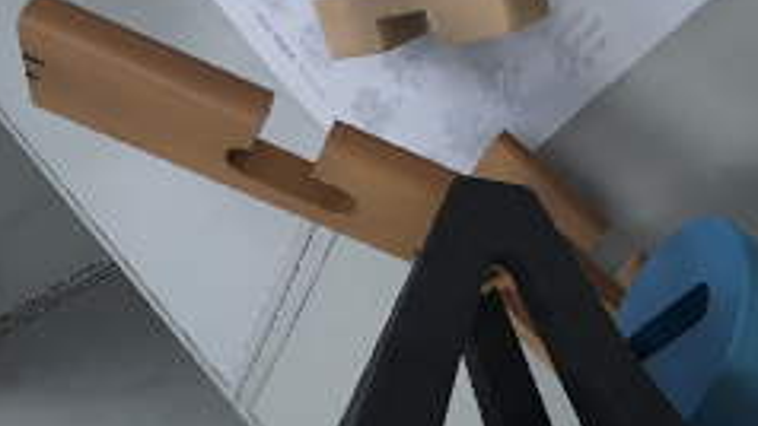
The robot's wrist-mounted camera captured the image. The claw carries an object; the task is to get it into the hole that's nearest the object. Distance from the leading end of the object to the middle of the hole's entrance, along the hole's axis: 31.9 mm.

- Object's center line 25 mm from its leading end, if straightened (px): (394, 194)
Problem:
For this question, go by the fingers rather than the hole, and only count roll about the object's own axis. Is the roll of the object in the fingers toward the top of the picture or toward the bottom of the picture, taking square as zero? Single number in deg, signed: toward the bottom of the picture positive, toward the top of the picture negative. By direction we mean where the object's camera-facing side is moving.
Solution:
2
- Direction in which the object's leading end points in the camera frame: [0.91, 0.40, 0.11]
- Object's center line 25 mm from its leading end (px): (391, 202)
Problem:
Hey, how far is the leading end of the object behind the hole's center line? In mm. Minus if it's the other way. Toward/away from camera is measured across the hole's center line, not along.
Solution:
-0.2
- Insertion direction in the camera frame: [0.89, 0.46, 0.03]
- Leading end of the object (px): (512, 254)
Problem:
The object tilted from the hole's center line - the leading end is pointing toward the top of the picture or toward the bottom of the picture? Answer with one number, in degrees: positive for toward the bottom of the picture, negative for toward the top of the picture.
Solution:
-4
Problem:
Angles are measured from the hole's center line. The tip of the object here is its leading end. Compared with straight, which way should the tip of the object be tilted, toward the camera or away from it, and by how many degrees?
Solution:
Toward the camera, 4°
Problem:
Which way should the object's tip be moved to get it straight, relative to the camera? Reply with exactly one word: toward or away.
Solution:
toward
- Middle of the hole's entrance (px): (662, 329)
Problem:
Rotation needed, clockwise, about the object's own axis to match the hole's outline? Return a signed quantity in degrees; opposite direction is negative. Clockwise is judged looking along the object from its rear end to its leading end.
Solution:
-8
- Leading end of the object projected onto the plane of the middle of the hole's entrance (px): (662, 330)
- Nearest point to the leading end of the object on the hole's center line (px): (513, 253)
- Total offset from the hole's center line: 0.3 mm
